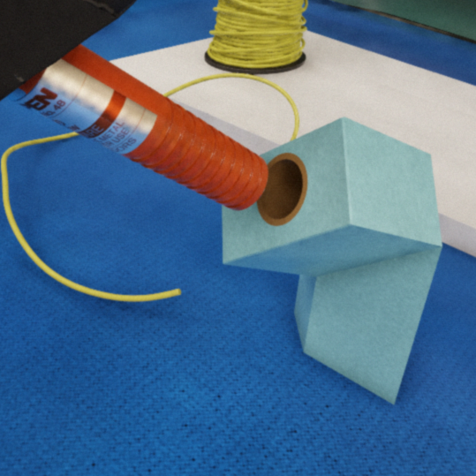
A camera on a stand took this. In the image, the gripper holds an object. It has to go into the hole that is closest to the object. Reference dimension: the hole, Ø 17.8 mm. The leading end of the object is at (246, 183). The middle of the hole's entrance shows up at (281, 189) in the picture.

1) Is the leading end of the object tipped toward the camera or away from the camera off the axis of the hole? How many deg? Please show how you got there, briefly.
If it were straight, the object would be seen about 52° from end-on
It's seen about 49° from end-on
Its tail end leans 52 - 49 = 3° toward the camera, so its leading end points away from the camera
Answer: 3 deg away

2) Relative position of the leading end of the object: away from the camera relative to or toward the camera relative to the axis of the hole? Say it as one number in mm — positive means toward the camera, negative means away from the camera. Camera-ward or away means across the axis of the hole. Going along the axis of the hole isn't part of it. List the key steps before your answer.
Leading end at (246, 183), hole at (281, 189)
Gap along the axis ≈ 10.8 mm
Pushed straight in, it lands at (275, 191)
Its miss has a component of 5.1 px away from the camera
Scale that way ≈ 2.24 px/mm
Offset = 5.1 / 2.24 = 2.3 mm
Answer: -2.3

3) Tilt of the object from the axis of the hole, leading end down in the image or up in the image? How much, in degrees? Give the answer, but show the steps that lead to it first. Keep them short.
Leading end at (246, 183)
50 mm back along its center line: (93, 97)
If it were straight, that would be at (71, 136)
The difference has a component of 43.2 px up in the image
At about 4.57 px/mm, that's 43.2 / 4.57 = 9.5 mm
Its tail end leans asin(9.5 / 50) = 11° that way, so its leading end points down in the image
Answer: 11 deg down

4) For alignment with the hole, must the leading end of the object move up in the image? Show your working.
Leading end at (246, 183), hole at (281, 189)
Gap along the axis ≈ 10.8 mm
Pushed straight in, it lands at (275, 191)
Its miss has a component of 3.4 px down in the image
Scale that way ≈ 3.43 px/mm
Offset = 3.4 / 3.43 = 1.0 mm
Answer: yes
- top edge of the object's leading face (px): (258, 156)
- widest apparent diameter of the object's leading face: 60 px
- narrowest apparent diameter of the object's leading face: 39 px
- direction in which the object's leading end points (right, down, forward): [0.57, 0.33, 0.75]
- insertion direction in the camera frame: [0.68, 0.17, 0.72]
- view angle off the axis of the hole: 49 deg
